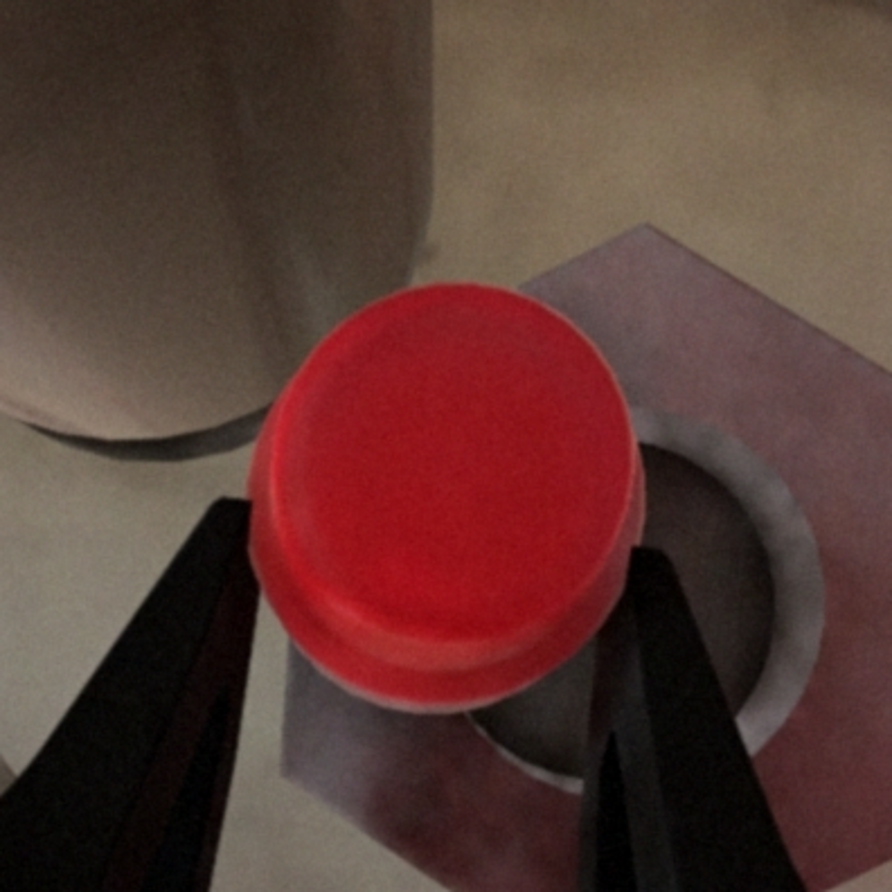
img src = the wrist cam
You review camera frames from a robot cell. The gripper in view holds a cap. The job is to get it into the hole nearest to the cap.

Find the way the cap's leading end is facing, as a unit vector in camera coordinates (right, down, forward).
[0.03, 0.17, 0.99]
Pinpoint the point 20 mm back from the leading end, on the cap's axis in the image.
(443, 486)
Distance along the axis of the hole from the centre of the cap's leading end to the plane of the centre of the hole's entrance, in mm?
Can't tell exactly when looking along the axis: roughly 2 to 16 mm. A side view would help.
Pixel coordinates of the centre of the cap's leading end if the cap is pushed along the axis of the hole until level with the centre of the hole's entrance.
(436, 542)
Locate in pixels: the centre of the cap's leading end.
(436, 534)
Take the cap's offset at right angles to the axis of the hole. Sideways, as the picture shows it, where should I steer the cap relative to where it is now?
Further right
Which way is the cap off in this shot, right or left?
It's off to the left.
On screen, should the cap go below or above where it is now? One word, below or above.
below
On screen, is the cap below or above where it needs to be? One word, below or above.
above
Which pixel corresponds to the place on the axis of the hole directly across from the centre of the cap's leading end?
(642, 598)
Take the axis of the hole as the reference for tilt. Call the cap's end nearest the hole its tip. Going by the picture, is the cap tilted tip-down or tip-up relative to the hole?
tip-down
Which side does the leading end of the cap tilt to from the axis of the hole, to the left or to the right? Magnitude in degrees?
2° left
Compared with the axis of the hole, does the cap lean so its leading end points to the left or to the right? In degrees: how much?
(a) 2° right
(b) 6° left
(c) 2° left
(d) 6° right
c
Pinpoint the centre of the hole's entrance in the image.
(627, 602)
